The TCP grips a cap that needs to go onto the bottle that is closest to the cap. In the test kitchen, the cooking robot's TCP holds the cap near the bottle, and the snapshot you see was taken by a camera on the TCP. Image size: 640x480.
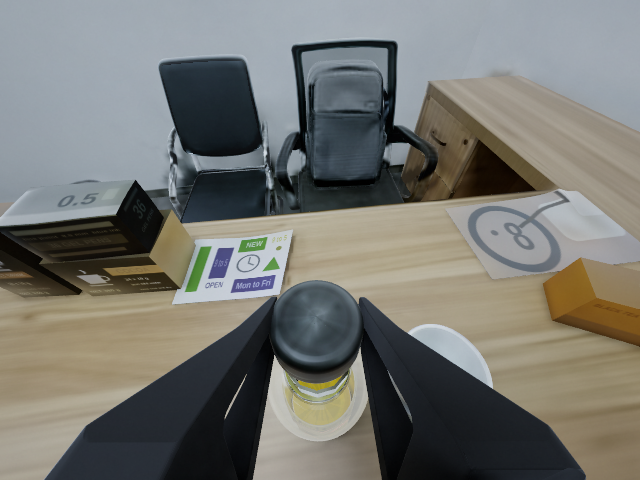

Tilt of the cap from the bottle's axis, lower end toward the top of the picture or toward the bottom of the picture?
down
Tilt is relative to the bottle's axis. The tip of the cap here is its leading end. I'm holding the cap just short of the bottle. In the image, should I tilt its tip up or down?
Up
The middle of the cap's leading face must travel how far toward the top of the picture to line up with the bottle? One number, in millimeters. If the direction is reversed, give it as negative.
-3.8
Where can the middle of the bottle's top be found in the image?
(317, 353)
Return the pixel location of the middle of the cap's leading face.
(316, 334)
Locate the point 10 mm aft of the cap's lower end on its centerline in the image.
(316, 324)
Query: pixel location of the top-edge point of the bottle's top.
(317, 320)
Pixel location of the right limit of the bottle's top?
(351, 353)
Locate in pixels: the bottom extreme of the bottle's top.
(317, 393)
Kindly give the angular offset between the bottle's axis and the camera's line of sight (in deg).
14
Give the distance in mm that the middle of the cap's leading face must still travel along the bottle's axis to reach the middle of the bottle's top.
Can't tell exactly when looking along the axis: roughly 12 to 27 mm. A look from the side would help.
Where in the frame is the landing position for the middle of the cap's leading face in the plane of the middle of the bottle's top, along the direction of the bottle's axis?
(317, 346)
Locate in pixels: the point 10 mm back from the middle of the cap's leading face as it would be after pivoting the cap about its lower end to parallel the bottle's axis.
(315, 327)
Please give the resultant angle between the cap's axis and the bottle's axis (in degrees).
5
